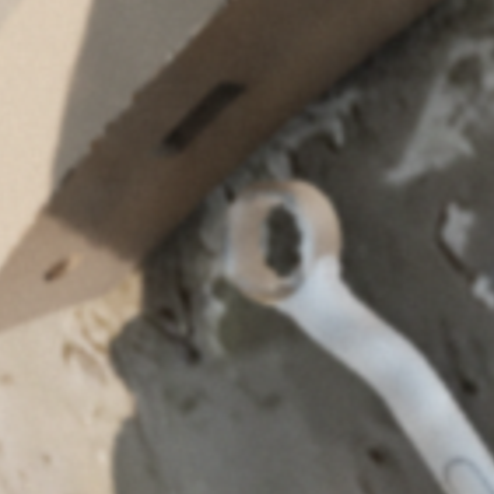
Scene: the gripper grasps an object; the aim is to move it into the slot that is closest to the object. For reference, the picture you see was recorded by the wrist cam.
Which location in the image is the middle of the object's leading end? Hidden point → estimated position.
[250, 194]
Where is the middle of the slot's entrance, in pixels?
[196, 121]
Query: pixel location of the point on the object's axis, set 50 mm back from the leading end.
[373, 386]
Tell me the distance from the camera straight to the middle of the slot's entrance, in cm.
17.4 cm
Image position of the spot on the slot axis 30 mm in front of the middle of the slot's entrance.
[264, 231]
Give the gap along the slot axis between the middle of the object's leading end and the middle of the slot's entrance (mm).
20.9 mm
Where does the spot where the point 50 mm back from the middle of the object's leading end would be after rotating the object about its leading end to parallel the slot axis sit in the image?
[374, 386]
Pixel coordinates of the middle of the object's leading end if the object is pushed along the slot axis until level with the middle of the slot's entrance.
[205, 119]
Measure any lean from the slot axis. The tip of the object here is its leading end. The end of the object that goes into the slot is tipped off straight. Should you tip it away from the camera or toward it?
toward
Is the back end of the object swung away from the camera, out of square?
No
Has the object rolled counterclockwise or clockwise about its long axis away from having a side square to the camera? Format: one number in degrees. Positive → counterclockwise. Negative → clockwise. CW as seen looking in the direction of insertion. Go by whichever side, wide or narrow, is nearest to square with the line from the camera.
32
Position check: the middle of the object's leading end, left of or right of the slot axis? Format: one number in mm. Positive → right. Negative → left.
1.7
